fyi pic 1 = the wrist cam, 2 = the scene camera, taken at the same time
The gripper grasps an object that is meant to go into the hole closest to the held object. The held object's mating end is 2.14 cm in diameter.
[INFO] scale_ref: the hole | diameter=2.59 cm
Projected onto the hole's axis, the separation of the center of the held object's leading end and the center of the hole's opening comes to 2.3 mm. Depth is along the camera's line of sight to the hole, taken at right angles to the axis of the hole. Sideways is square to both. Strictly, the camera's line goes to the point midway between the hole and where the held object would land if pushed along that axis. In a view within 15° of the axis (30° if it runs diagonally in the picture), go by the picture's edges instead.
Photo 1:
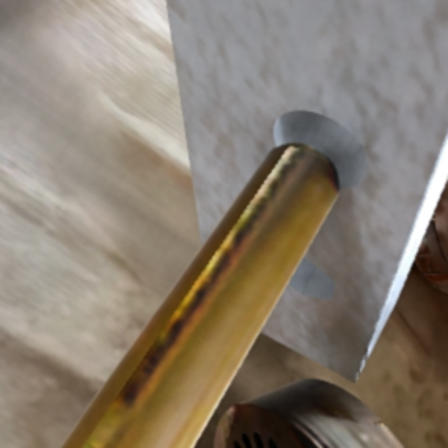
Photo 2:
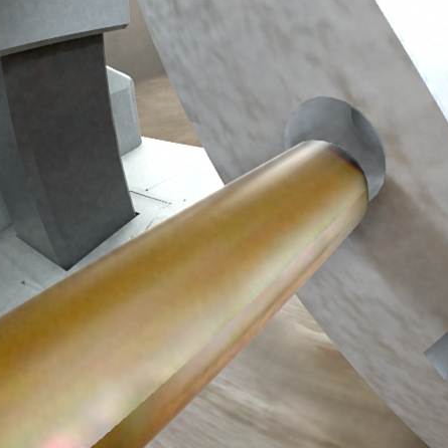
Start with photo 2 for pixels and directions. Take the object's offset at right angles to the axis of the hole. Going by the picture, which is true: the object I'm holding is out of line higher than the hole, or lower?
lower
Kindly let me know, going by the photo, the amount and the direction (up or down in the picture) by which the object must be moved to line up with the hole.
Up, 4.8 mm
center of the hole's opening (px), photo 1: (319, 151)
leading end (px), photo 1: (308, 167)
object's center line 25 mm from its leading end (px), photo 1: (259, 239)
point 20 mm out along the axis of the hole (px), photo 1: (280, 208)
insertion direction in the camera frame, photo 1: [0.53, -0.72, 0.44]
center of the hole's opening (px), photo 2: (331, 154)
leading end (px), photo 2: (332, 180)
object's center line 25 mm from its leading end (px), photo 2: (254, 240)
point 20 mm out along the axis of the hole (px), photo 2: (270, 193)
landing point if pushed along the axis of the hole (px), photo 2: (338, 176)
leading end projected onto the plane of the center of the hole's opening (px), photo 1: (312, 161)
